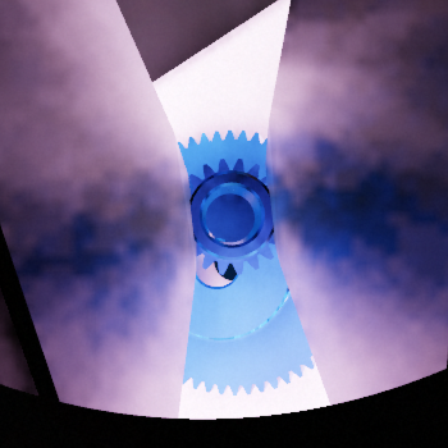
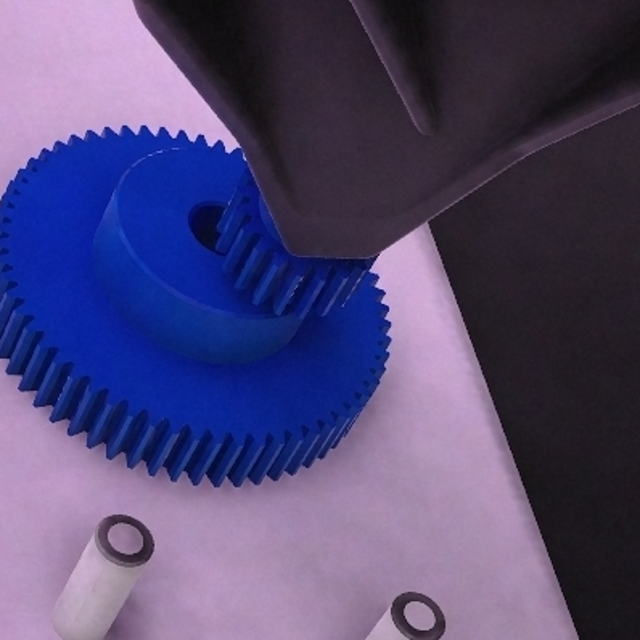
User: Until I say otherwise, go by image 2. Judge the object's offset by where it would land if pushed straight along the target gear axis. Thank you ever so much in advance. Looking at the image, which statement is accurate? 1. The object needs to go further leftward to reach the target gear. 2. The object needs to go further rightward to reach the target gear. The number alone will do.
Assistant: 1

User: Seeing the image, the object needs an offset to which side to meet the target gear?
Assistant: The left

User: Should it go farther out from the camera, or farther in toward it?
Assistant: Farther out from the camera, 3.4 mm.

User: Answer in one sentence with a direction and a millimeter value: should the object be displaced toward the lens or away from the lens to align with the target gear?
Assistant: It should be displaced 3.4 mm away from the lens.

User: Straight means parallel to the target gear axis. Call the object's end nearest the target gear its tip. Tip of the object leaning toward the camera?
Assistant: No

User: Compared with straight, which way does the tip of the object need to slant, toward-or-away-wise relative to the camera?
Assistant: Toward the camera

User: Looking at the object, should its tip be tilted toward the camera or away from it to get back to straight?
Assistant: toward
